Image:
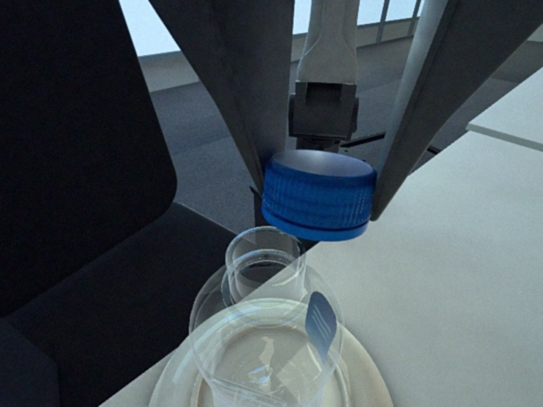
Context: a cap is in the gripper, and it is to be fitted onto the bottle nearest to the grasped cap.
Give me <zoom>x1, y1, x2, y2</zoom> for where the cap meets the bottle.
<zoom>120, 87, 440, 407</zoom>
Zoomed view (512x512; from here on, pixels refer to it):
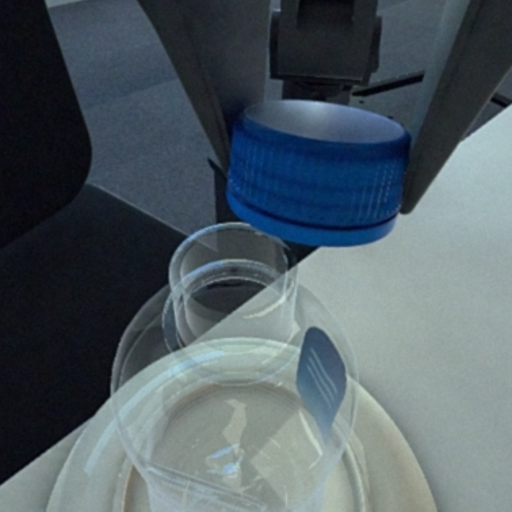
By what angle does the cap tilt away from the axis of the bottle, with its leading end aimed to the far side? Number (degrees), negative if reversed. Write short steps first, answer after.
Leading end at (309, 203)
10 mm back along its center line: (317, 154)
If it were straight, that would be at (315, 160)
The difference has a component of 8.6 px to the far side
At about 3.2 px/mm, that's 8.6 / 3.2 = 2.7 mm
Its back end leans asin(2.7 / 10) = 16° that way, so its leading end points to the near side
Answer: -16
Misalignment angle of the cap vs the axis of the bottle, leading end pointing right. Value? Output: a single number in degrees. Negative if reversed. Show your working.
Leading end at (309, 203)
10 mm back along its center line: (317, 154)
If it were straight, that would be at (315, 160)
The difference has a component of 3.5 px right
At about 5.6 px/mm, that's 3.5 / 5.6 = 0.6 mm
Its back end leans asin(0.6 / 10) = 3° that way, so its leading end points left
Answer: -3
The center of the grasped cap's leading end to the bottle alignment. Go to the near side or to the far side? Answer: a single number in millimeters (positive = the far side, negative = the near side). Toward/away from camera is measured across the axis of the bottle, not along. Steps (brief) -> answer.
Leading end at (309, 203), bottle at (233, 266)
Gap along the axis ≈ 14.4 mm
Pushed straight on, it lands at (302, 254)
Its miss has a component of 17.3 px to the far side
Scale that way ≈ 3.63 px/mm
Offset = 17.3 / 3.63 = 4.8 mm
Answer: -4.8
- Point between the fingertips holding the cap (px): (321, 190)
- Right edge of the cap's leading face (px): (393, 213)
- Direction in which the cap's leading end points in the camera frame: [-0.09, 0.91, 0.40]
